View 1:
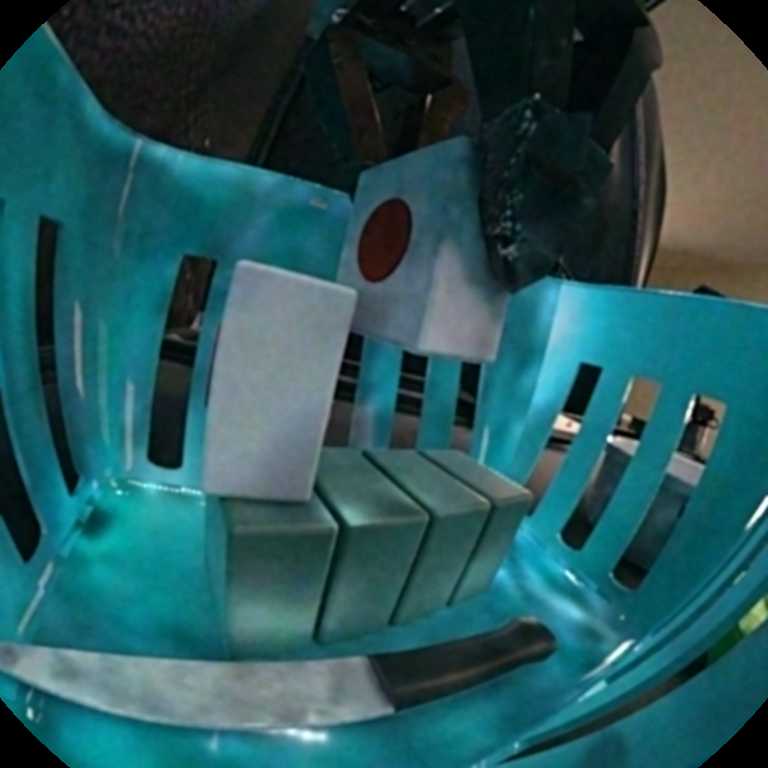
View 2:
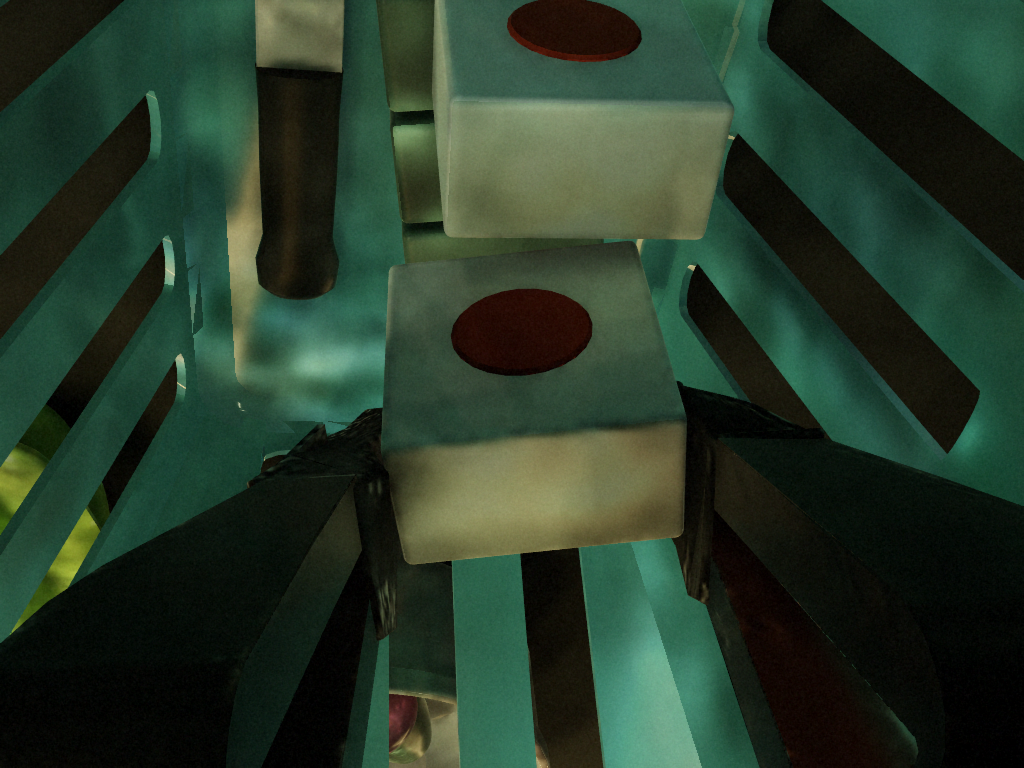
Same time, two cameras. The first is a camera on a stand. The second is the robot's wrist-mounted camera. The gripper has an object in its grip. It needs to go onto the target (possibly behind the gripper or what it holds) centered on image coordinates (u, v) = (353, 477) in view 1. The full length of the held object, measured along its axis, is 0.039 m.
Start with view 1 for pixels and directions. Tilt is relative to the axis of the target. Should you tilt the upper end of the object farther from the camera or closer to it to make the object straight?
farther
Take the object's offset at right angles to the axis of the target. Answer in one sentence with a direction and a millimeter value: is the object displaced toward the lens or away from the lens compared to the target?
It is displaced 1.2 mm away from the lens.
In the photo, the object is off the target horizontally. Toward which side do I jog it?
The left side
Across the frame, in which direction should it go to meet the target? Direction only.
left
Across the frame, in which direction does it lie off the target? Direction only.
right
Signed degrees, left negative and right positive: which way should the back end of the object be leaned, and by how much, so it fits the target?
+2°
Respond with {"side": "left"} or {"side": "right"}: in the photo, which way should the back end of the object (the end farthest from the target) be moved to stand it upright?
{"side": "right"}
